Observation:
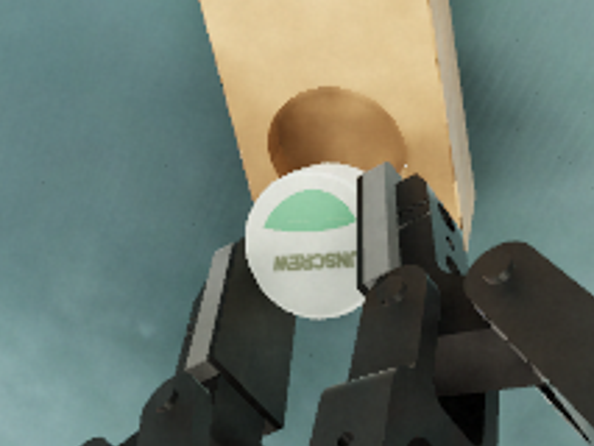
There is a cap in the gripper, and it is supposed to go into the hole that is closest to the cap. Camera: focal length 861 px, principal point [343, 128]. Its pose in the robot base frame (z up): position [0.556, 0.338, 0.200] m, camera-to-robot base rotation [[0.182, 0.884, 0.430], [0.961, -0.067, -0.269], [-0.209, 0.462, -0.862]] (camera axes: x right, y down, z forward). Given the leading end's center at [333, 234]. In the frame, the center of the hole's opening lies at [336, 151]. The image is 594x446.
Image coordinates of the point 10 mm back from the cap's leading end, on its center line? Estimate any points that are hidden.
[318, 242]

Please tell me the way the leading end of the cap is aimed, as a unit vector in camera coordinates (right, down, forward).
[0.31, -0.05, 0.95]

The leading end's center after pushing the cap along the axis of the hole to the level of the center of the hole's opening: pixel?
[351, 187]

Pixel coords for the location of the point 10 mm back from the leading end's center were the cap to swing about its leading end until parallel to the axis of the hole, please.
[323, 261]

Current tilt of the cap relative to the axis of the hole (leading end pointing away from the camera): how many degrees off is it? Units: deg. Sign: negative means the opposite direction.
21

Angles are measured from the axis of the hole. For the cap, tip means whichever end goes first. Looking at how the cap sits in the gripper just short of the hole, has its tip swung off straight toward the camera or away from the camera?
Its tip has swung 21° away from the camera.

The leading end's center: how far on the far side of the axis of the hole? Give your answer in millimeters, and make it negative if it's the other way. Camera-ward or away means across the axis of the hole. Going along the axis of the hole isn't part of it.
7.7

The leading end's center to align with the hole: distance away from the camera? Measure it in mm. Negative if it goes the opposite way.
-7.7

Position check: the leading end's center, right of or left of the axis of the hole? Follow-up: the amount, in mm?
Right, 6.7 mm

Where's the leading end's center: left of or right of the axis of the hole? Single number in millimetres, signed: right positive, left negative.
6.7

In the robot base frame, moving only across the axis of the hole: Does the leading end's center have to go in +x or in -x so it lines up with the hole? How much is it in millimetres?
-x, 10.0 mm

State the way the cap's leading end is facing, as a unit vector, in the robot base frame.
[0.42, 0.04, -0.91]

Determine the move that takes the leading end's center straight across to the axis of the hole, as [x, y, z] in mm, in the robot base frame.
[-10.0, -2.0, 0.0]

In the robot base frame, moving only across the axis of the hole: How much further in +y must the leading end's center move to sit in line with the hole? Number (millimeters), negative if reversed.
-2.0

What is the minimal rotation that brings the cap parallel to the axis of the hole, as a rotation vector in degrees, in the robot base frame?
[-3, 25, 0]

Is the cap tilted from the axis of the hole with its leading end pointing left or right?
Right

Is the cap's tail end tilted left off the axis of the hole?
Yes

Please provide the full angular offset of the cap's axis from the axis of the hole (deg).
25 degrees
